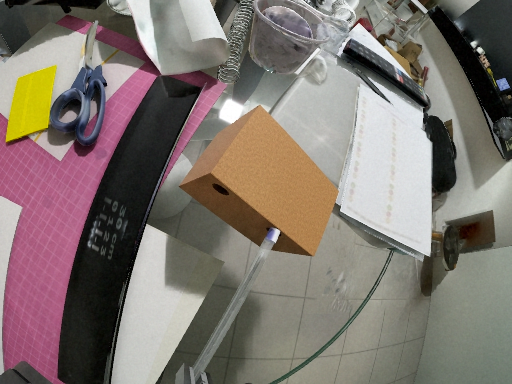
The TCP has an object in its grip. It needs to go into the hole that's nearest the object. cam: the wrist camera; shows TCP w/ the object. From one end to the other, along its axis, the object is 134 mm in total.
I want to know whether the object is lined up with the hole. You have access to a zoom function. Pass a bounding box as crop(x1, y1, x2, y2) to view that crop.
crop(210, 180, 310, 280)
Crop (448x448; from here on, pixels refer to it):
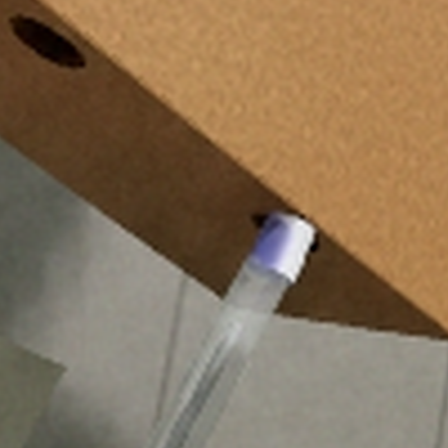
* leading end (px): (292, 222)
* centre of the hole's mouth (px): (285, 232)
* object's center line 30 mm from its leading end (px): (202, 395)
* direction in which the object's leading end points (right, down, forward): [0.45, -0.79, 0.42]
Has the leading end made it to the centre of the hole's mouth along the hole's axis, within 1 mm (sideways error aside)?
yes
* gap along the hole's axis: 0.0 mm
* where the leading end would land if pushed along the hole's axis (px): (292, 221)
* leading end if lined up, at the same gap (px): (285, 233)
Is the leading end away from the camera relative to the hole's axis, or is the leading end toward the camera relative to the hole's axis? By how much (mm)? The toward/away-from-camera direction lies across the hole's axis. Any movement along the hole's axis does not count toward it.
Can't tell exactly from this view: somewhere between 13.0 mm toward and 2.0 mm toward. I'd look again from closer, or from another side.
